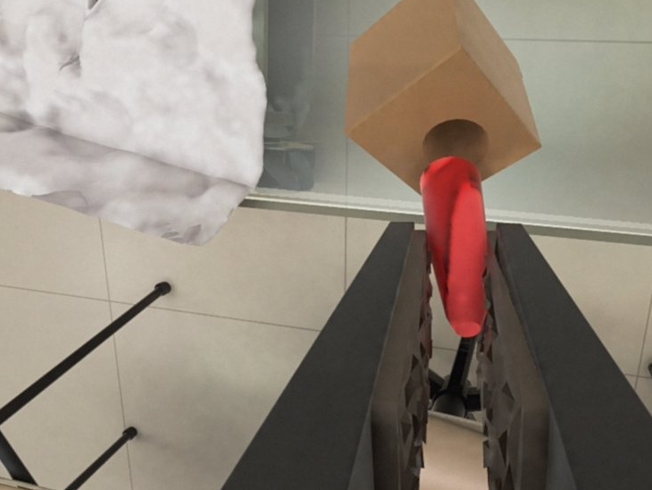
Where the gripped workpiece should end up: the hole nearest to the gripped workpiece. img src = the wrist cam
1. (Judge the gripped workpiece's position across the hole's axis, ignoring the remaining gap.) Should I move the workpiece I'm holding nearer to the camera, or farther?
I should move it nearer.

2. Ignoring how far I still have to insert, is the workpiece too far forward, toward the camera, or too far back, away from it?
It's too far back.

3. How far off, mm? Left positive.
2 mm

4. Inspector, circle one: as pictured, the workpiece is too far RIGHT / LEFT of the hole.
Left

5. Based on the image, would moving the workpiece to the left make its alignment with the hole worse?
Yes

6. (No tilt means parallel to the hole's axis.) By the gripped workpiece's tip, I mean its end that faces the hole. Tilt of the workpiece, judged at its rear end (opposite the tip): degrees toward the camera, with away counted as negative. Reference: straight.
7.6°

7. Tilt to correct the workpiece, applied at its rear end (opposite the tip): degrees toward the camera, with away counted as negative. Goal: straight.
-7.6°

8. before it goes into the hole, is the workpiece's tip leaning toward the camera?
no
